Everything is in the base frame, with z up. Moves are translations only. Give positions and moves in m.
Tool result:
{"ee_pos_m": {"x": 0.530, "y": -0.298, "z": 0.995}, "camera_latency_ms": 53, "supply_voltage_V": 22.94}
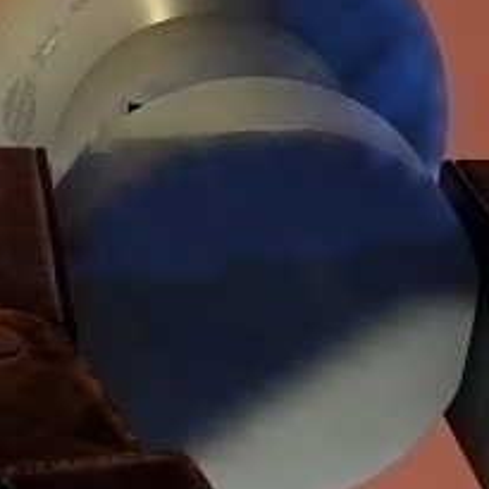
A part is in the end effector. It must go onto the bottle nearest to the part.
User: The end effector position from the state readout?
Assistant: {"x": 0.530, "y": -0.298, "z": 0.995}
